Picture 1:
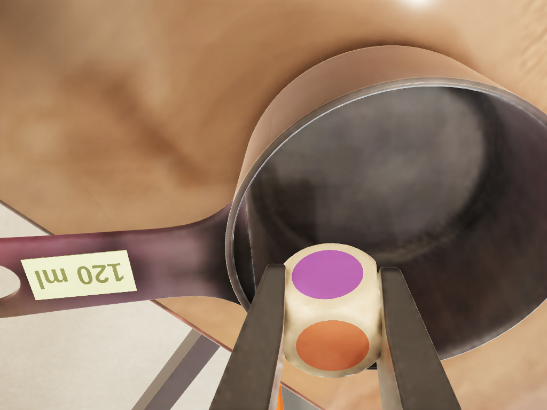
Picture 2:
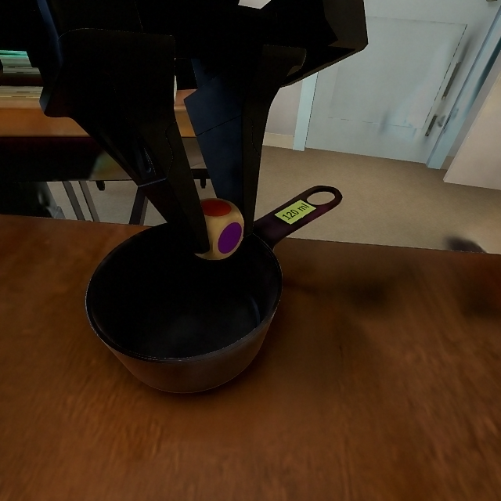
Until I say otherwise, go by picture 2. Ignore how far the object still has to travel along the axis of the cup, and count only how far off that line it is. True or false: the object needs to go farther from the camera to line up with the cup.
False
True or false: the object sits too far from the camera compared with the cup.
True
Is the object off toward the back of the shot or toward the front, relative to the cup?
Toward the back
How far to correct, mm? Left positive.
11.9 mm
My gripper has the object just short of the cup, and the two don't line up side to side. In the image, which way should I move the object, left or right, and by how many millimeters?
Left, 11.9 mm
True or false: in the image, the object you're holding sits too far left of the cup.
False
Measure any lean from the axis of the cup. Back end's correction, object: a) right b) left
b
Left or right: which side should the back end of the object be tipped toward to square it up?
Left
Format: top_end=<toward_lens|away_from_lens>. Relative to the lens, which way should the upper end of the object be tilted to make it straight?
top_end=toward_lens
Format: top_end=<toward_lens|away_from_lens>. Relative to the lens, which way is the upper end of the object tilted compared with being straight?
top_end=away_from_lens
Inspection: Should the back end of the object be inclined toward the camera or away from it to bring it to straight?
The back end should be inclined 6° toward the camera.
